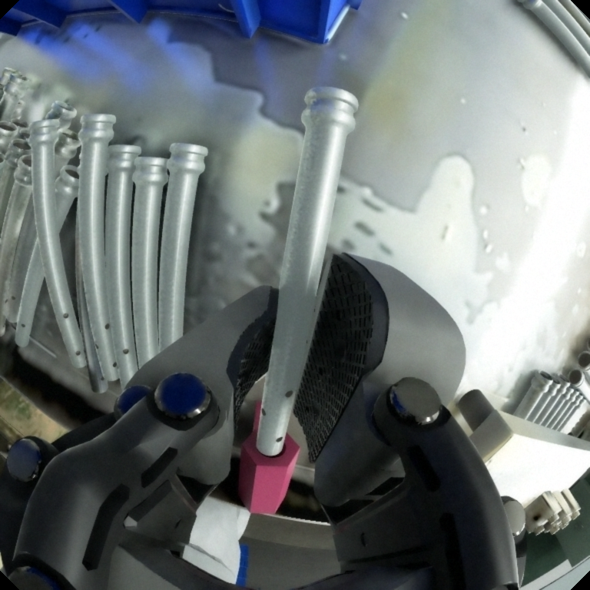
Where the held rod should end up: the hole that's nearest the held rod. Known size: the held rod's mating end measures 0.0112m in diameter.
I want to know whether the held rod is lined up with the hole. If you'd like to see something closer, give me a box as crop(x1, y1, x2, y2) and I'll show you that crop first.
crop(220, 360, 330, 470)
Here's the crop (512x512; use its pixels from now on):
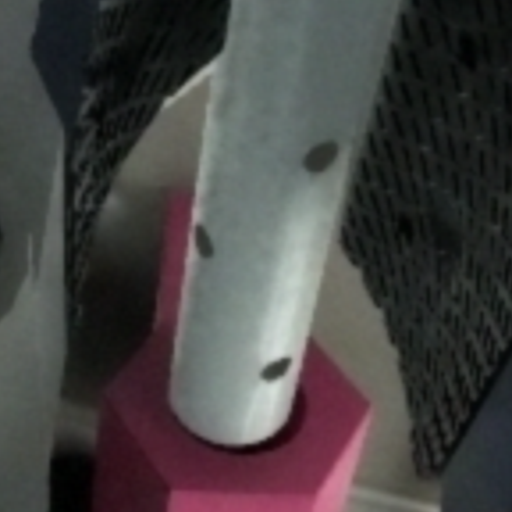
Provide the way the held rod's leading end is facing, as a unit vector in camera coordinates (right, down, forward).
[-0.17, 0.93, 0.34]
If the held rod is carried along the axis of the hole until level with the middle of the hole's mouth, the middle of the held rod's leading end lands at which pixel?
(227,415)
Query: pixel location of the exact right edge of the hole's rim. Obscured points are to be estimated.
(307,412)
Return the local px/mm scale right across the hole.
10.7
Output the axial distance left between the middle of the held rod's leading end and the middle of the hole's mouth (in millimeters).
2.3 mm
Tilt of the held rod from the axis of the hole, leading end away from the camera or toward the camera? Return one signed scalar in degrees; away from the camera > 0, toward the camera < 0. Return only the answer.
0
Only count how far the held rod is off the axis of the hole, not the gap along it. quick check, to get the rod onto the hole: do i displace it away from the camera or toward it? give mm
away from the camera, 2.1 mm
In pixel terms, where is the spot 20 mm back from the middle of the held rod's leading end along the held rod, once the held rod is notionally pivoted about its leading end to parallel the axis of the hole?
(256,252)
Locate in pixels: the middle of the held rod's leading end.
(229,400)
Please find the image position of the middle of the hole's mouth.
(238,400)
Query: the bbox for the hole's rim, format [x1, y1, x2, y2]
[169, 349, 307, 454]
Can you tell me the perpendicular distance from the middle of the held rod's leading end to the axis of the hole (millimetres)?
2.3 mm
